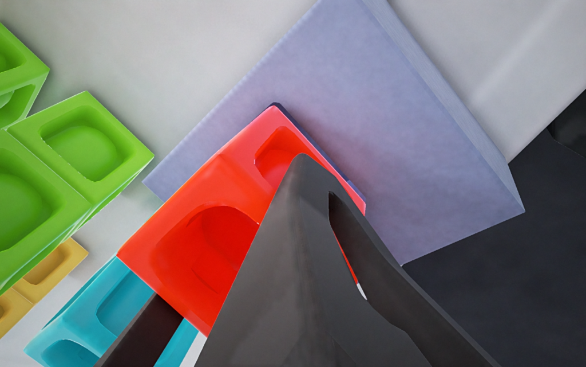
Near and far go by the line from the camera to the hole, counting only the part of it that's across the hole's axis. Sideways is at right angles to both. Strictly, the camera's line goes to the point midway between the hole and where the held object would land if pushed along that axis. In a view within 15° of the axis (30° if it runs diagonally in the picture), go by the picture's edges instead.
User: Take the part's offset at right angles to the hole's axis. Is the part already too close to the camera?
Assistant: Yes
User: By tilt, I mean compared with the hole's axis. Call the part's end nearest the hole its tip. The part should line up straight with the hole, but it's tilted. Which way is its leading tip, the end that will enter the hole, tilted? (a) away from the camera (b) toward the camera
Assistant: a
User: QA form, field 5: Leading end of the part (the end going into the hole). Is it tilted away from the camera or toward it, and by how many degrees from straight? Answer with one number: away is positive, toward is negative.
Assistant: 8°
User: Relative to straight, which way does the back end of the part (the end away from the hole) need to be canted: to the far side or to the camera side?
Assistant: Far side
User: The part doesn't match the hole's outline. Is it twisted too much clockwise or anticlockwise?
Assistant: anticlockwise
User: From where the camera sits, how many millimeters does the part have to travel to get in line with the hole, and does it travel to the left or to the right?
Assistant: 0.7 mm, to the left
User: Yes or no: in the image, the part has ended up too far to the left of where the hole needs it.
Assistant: No
